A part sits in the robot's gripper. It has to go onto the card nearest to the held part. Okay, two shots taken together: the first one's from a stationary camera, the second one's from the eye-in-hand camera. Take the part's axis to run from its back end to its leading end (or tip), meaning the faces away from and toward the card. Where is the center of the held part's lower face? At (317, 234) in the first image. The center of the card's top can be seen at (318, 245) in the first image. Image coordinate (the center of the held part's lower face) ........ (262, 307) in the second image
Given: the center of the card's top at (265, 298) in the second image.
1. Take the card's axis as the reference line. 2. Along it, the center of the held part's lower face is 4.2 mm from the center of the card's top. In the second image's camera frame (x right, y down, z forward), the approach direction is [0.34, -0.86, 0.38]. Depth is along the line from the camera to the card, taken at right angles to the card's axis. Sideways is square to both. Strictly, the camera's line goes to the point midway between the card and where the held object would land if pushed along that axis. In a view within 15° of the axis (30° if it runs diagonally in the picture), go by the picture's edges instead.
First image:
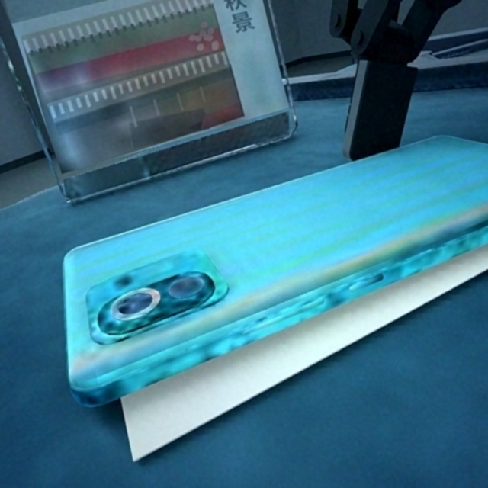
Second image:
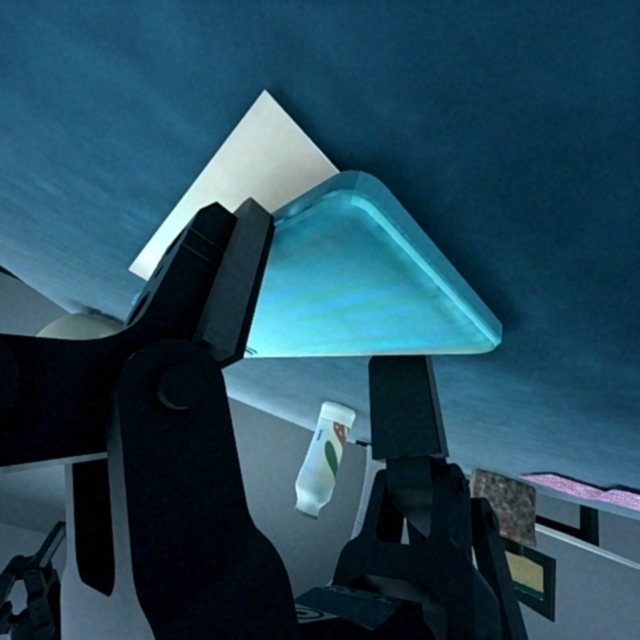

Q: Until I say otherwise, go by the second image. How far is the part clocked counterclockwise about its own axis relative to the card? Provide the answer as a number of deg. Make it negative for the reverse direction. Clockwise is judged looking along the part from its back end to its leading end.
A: -2

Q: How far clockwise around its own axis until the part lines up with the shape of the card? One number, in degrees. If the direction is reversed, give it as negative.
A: -2

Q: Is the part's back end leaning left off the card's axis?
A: No

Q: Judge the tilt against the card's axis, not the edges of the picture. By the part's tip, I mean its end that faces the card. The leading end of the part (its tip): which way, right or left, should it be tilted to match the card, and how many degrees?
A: Right, 3°
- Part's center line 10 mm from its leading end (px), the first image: (314, 206)
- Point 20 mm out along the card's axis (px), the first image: (308, 188)
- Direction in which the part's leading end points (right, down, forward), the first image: [0.18, 0.86, 0.47]
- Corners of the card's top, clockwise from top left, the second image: (247, 52), (495, 345), (268, 350), (127, 269)
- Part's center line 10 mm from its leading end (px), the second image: (253, 328)
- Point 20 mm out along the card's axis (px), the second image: (244, 340)
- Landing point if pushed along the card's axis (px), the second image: (266, 298)
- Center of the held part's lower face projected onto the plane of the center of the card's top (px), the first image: (319, 245)
